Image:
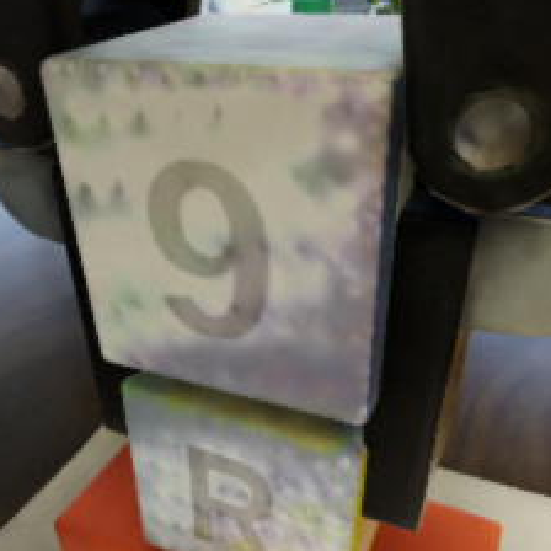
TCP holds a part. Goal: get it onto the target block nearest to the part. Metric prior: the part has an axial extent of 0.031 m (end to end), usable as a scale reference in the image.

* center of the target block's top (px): (282, 345)
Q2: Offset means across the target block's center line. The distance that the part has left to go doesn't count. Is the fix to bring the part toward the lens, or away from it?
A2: Away from the lens, 2.2 mm.
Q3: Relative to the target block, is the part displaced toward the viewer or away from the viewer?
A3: Toward the viewer
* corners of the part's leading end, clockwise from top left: (99, 363), (223, 250), (432, 286), (364, 434)
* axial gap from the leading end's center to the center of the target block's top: 4.9 mm
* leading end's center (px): (278, 321)
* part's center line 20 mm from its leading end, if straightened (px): (279, 151)
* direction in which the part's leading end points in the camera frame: [0.04, 0.83, 0.56]
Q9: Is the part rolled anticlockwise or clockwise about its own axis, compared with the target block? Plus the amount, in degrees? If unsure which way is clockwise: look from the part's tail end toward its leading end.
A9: anticlockwise, 0.2 degrees
